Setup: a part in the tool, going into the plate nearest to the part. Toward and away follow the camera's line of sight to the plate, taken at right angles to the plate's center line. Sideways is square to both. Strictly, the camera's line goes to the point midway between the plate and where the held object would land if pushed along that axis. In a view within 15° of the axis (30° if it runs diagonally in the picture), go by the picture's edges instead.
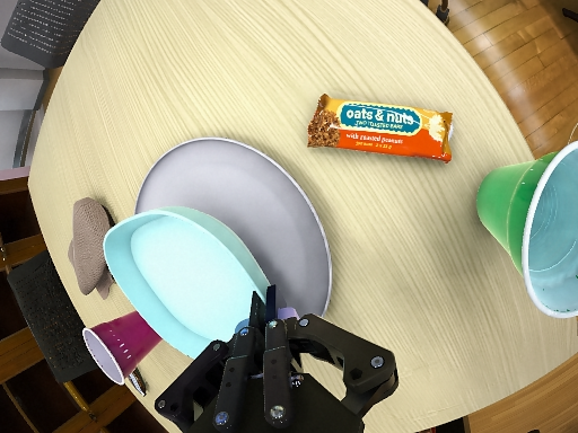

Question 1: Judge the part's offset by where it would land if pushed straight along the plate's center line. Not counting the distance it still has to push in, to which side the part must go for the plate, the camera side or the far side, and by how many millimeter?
To the far side, 5.7 mm.

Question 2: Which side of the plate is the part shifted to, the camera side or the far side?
The camera side, 5.7 mm.

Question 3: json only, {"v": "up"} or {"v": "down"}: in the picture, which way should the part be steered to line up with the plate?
{"v": "up"}

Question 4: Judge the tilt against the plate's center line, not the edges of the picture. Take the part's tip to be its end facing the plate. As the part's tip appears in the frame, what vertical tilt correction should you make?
Tip tilted down
